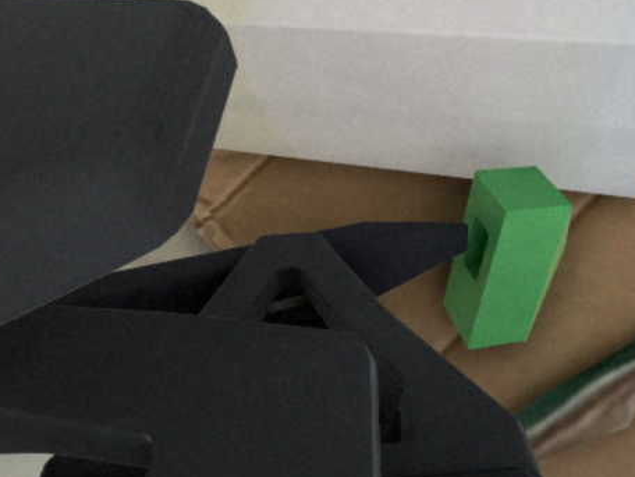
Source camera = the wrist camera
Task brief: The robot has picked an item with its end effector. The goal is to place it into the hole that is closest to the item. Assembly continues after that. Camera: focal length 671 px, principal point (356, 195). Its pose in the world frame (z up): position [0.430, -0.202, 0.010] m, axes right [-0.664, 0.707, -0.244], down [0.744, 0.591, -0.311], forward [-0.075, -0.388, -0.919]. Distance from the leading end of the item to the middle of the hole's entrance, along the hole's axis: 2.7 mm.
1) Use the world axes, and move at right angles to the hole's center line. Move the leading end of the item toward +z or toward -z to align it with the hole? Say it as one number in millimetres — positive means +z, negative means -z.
-2.2

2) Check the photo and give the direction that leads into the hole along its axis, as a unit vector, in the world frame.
[-0.71, 0.51, -0.48]

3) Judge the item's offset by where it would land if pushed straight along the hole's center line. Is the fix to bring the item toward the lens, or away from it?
Away from the lens, 1.6 mm.

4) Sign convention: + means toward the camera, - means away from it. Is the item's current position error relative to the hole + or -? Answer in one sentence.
The error is +.

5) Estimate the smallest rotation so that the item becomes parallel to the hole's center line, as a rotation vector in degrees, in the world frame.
[-1, -6, -5]

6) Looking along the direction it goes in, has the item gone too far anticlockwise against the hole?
Yes

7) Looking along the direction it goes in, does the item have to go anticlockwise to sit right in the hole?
No

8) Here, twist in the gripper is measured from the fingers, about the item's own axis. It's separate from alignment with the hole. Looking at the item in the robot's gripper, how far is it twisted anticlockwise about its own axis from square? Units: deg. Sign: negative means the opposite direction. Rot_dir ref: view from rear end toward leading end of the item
+7.3

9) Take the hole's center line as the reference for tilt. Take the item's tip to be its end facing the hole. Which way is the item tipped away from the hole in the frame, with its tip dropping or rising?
rising

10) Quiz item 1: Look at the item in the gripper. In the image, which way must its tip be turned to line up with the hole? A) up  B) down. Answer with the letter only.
B

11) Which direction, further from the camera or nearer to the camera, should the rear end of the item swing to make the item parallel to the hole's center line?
Nearer

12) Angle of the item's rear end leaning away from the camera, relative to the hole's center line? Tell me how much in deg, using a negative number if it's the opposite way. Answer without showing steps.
+3.6

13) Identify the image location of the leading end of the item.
(467, 236)

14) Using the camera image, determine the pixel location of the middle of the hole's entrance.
(475, 249)

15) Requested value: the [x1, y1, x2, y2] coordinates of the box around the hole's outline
[462, 214, 489, 282]

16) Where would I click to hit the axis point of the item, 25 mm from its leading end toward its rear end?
(375, 258)

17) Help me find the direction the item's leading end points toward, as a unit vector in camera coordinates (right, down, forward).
[0.95, -0.21, 0.25]

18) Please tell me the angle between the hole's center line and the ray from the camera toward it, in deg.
63.1 degrees

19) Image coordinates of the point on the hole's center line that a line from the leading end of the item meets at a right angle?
(466, 250)

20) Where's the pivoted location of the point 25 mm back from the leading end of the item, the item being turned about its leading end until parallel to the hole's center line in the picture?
(375, 245)

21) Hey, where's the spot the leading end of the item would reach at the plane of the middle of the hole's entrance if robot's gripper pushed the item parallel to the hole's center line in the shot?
(476, 235)
